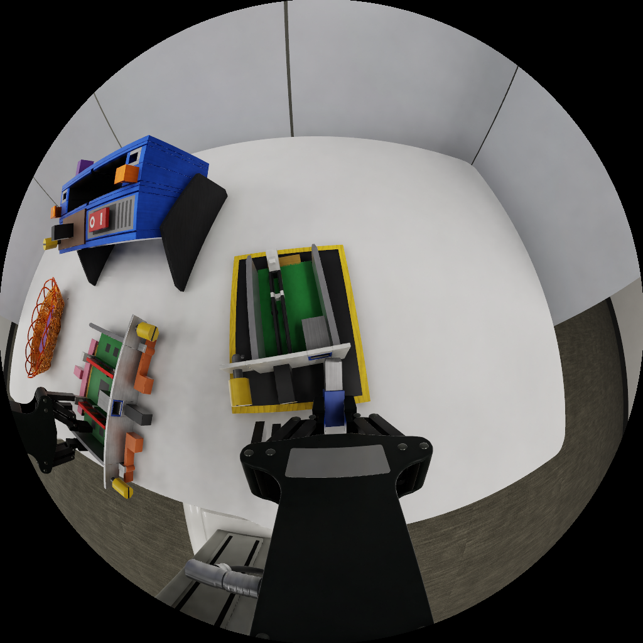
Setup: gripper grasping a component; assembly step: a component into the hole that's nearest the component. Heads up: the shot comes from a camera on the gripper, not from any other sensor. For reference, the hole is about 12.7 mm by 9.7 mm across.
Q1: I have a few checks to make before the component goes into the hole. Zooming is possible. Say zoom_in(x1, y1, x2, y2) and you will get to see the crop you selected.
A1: zoom_in(290, 320, 390, 420)
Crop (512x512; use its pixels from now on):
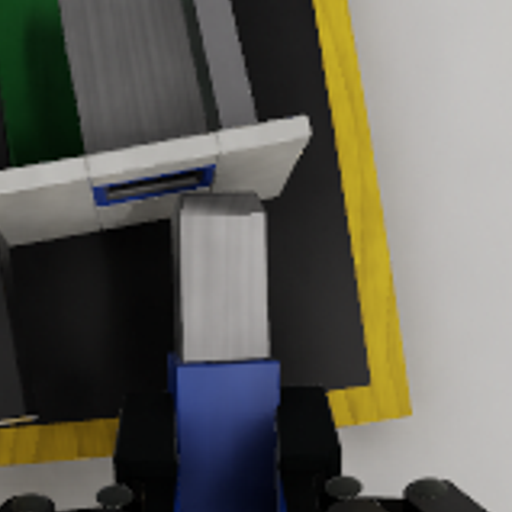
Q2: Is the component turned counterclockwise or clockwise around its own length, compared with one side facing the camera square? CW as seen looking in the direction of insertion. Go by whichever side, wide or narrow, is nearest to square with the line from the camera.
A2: Clockwise
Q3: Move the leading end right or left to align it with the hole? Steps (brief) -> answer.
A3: Leading end at [217, 192], hole at [153, 187]
Gap along the axis ≈ 2.5 mm
Pushed straight in, it lands at [213, 175]
Its miss has a component of 60.6 px right
Scale that way ≈ 7.21 px/mm
Offset = 60.6 / 7.21 = 8.4 mm
Final answer: Left
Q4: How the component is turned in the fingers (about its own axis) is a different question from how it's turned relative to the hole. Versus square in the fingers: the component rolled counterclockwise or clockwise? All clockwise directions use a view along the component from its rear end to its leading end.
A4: Clockwise
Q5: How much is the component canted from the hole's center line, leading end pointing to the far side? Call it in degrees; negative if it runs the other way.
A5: -12
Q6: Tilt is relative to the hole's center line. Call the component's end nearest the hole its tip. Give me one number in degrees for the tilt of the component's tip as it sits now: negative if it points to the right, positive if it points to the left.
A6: -10°
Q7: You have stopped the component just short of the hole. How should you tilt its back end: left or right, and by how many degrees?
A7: Right, 10°
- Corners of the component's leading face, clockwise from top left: [174, 193], [251, 190], [261, 191], [180, 194]
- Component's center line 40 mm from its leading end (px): [224, 473]
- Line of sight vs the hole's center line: 78 degrees
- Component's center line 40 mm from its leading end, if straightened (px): [277, 476]
